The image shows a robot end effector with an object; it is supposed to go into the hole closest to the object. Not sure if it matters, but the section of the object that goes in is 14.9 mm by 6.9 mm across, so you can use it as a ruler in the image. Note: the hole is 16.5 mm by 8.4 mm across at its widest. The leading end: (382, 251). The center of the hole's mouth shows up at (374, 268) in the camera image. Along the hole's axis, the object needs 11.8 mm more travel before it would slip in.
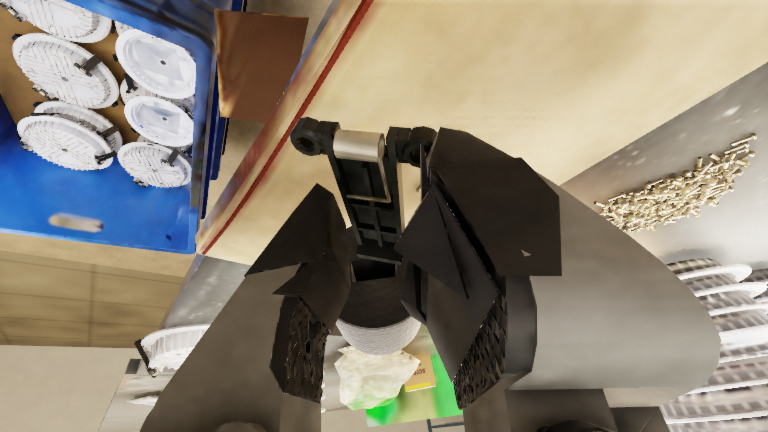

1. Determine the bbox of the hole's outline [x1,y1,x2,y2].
[350, 255, 398, 282]
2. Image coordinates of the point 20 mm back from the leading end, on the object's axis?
(374, 218)
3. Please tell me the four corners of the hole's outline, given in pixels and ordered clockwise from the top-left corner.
(350, 260), (395, 255), (398, 276), (352, 282)
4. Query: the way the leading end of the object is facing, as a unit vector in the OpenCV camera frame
[0.09, 0.56, 0.82]
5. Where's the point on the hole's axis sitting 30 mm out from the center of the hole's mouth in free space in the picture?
(368, 221)
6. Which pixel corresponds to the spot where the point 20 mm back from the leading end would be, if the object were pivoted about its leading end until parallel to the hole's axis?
(379, 216)
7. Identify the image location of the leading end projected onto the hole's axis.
(372, 252)
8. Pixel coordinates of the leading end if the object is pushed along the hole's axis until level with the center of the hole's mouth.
(383, 267)
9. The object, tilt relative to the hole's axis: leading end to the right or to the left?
right
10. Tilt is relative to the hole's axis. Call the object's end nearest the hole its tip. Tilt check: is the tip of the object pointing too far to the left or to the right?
right
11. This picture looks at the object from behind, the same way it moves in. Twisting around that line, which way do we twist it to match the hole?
Counterclockwise.
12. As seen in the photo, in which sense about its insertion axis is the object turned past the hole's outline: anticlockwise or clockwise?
clockwise
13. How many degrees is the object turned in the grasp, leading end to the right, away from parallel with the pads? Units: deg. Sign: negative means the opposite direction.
-1
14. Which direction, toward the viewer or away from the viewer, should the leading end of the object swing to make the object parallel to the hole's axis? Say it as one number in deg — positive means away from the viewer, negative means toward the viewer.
-1
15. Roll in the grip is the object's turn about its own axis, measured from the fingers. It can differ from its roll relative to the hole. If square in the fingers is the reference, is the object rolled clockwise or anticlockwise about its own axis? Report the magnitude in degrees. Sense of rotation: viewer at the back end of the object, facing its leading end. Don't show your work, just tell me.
clockwise, 15°
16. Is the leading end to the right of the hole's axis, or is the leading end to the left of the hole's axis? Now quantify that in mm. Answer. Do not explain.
right, 3.2 mm
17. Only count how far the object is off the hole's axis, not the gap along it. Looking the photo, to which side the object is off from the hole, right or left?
Right
